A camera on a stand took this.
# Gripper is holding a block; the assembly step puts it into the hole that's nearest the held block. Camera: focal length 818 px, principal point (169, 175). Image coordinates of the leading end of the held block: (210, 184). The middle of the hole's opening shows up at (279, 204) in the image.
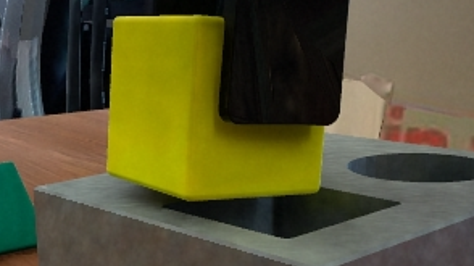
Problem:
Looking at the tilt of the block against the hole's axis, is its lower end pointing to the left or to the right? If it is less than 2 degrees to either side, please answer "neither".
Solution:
Left
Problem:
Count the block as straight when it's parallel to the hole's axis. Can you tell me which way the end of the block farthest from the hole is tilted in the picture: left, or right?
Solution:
Right
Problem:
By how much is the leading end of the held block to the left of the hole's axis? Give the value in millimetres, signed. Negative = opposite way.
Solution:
12
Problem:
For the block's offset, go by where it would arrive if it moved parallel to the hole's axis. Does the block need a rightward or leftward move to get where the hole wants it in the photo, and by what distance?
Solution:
Rightward, 12 mm
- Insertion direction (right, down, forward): [0.03, 0.98, 0.21]
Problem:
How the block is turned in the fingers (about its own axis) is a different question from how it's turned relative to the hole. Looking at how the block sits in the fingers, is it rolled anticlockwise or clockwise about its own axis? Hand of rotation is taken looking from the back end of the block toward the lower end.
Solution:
Anticlockwise
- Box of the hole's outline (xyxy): [158, 178, 404, 240]
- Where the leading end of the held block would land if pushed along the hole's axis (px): (210, 194)
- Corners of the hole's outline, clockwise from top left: (158, 206), (275, 178), (404, 203), (285, 240)
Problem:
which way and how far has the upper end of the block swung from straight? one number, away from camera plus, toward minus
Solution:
+4°
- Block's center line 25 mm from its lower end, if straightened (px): (206, 48)
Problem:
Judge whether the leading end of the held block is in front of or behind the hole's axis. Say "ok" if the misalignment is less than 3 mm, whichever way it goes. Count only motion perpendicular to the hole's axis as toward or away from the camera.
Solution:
Behind
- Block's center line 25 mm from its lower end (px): (218, 47)
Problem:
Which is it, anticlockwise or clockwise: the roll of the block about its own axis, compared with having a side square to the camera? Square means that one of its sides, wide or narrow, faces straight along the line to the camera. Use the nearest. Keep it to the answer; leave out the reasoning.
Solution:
Anticlockwise
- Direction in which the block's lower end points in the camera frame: [-0.05, 0.99, 0.15]
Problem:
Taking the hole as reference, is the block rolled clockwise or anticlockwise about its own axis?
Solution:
Clockwise
